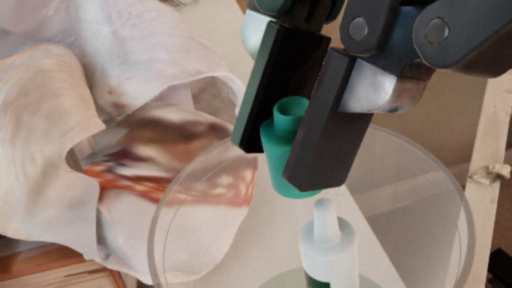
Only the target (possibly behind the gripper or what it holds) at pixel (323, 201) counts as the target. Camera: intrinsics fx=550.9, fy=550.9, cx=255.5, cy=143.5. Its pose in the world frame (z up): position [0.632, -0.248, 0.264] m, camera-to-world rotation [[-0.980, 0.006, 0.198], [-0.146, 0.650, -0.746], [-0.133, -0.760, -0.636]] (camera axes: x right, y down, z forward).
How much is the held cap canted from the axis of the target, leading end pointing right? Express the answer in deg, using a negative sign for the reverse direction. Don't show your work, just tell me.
0
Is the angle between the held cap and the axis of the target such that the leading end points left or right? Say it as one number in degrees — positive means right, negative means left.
0
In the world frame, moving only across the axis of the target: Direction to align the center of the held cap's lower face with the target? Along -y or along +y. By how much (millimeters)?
+y, 6.3 mm
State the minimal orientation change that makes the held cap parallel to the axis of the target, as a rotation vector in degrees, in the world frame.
[0, 0, 0]
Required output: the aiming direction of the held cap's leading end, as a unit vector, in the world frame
[-0.01, 0.00, -1.00]
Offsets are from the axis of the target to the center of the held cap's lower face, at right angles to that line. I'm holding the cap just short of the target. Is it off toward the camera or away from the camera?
It's off away from the camera.
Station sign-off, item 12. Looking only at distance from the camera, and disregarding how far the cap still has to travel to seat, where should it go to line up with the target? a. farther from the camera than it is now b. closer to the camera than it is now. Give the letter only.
b
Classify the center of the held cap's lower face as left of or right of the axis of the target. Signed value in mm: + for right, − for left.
-6.2
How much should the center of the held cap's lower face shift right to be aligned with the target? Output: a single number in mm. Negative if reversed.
6.2
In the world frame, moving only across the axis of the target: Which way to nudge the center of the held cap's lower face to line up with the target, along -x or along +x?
-x
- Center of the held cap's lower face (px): (301, 179)
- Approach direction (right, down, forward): [0.13, 0.76, 0.64]
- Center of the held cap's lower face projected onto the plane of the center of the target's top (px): (301, 186)
